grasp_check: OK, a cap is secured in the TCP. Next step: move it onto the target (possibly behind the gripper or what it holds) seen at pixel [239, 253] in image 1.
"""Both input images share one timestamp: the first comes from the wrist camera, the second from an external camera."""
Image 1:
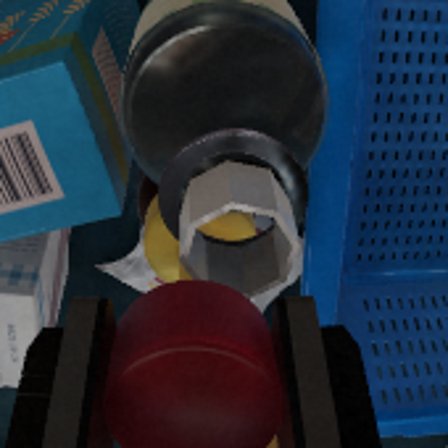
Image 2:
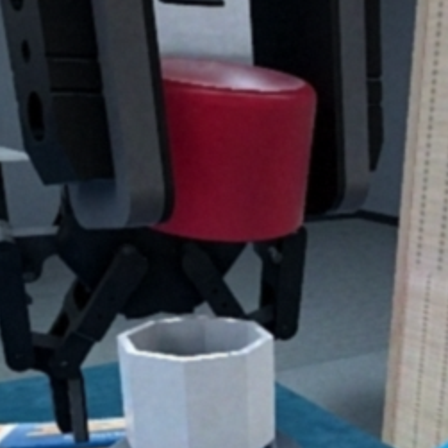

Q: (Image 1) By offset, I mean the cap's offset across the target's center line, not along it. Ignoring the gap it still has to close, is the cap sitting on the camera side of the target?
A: No

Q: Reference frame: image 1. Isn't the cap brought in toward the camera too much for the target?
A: No

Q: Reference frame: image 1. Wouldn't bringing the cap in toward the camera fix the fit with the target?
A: Yes

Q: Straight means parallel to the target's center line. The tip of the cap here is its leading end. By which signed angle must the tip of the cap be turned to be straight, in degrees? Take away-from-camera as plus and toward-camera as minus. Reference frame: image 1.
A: -11°

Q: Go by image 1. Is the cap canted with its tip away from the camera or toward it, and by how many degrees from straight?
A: Tip away from the camera, 11°

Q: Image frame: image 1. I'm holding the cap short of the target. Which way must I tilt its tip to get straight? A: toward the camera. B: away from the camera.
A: A

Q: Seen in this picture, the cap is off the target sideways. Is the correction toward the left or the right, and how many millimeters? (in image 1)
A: Toward the right, 9.9 mm

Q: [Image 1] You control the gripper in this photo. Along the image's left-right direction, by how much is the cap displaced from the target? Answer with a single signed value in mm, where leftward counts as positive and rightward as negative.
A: +9.9 mm
